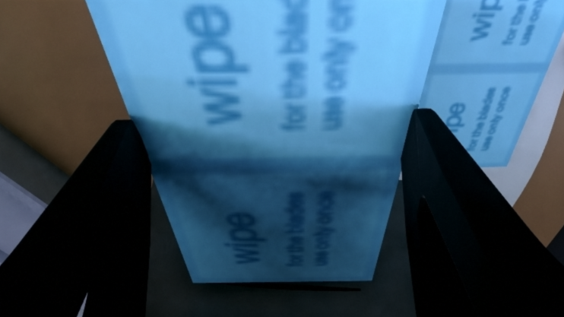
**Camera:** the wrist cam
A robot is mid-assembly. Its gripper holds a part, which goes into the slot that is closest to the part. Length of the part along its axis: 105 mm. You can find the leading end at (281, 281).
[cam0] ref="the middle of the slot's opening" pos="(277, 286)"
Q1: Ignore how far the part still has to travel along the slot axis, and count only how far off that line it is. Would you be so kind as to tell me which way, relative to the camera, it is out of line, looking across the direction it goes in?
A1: Toward the camera
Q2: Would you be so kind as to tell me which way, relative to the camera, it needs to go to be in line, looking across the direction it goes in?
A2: Away from the camera
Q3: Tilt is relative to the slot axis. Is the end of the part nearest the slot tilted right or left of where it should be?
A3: right
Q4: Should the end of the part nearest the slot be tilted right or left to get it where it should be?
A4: left
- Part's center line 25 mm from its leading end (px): (279, 235)
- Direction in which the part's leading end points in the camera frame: [0.04, 0.64, 0.77]
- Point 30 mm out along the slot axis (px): (293, 235)
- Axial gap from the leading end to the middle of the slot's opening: 7.6 mm
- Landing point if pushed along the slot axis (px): (278, 292)
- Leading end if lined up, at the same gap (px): (281, 274)
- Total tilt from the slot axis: 9.8°
